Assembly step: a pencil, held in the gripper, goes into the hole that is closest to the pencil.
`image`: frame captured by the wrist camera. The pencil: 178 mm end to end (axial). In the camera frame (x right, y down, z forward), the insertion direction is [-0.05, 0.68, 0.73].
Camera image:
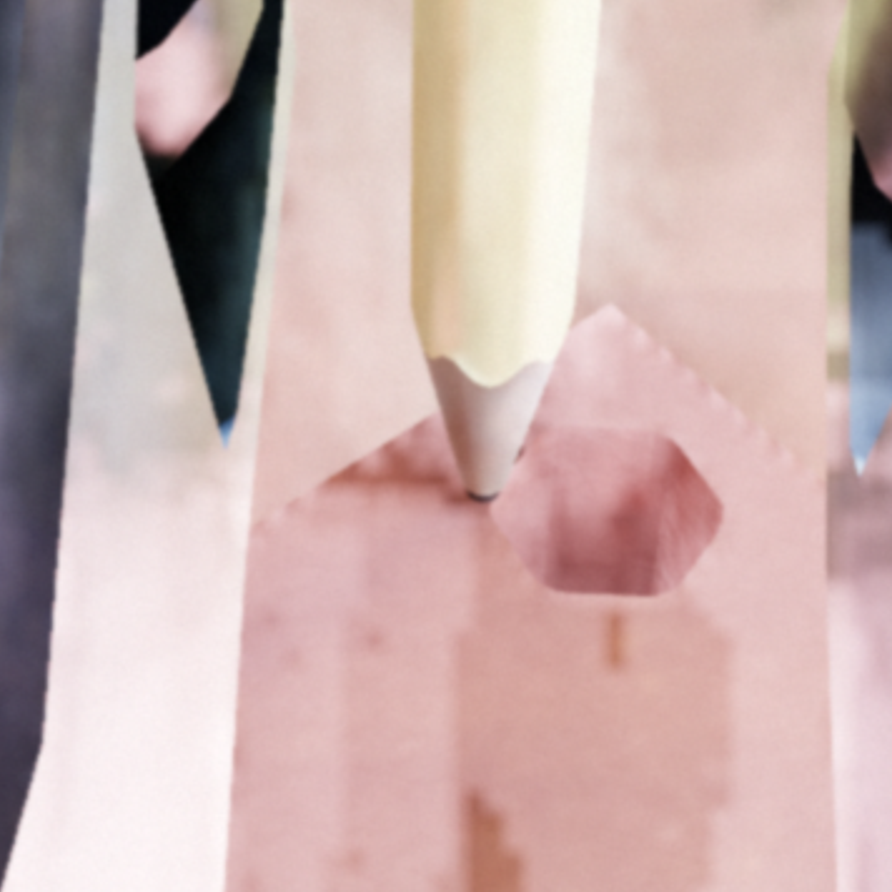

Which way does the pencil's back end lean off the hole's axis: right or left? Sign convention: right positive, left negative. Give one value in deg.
0

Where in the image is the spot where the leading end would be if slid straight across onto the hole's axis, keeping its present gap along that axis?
(608,496)

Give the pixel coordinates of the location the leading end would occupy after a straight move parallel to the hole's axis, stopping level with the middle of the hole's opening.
(482,504)

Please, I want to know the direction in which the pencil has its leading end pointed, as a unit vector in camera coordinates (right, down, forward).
[-0.03, 0.56, 0.83]

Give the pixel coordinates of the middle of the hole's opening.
(607,509)

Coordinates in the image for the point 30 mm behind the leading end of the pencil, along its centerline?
(500,128)

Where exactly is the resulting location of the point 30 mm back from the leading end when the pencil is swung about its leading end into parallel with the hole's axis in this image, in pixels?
(514,45)

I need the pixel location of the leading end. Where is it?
(483,491)

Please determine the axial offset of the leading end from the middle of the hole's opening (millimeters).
1.0 mm

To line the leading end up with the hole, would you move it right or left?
right

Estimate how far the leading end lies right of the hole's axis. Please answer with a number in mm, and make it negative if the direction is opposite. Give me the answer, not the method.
-6.3

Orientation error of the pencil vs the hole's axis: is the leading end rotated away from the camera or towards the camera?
away

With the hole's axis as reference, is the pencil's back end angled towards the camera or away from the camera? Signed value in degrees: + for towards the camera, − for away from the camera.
9

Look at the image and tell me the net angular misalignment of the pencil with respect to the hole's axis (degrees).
9 degrees
